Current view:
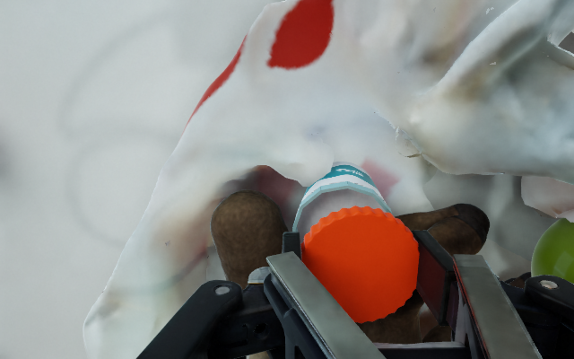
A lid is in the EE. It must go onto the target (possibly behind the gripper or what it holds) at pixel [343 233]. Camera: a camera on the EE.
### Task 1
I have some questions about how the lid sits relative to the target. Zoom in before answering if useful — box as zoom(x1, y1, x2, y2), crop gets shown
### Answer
zoom(270, 130, 480, 340)
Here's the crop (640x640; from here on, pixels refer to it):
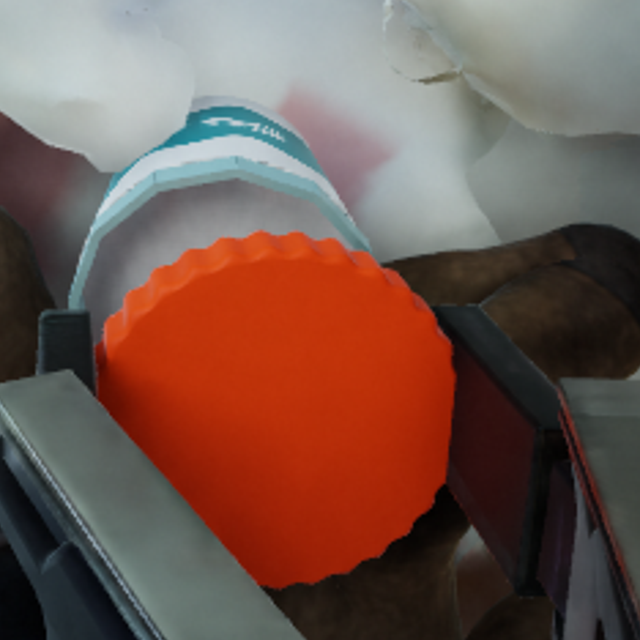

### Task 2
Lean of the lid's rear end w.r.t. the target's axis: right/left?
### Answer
right

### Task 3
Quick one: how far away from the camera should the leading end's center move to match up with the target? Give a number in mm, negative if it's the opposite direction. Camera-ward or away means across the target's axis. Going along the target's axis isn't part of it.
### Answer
-9.0

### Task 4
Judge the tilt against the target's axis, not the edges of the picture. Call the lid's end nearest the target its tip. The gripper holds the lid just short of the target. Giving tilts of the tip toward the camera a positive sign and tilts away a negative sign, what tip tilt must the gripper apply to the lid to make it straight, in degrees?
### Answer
+2°

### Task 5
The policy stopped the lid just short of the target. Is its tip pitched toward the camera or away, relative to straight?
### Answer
Its tip is pitched away from the camera.

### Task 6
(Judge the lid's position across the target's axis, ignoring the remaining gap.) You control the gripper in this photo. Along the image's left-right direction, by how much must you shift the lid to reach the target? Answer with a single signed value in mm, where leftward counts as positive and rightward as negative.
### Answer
+4.6 mm

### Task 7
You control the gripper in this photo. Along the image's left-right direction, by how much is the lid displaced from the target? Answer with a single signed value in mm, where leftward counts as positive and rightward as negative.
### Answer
-4.6 mm
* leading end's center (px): (264, 400)
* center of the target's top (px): (224, 316)
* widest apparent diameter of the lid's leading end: 370 px
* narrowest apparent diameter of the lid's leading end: 327 px
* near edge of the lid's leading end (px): (248, 229)
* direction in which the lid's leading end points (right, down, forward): [-0.01, -0.28, 0.96]
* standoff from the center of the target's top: 9.1 mm
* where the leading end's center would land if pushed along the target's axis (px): (260, 368)
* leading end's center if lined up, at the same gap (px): (226, 346)
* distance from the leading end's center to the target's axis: 10.1 mm
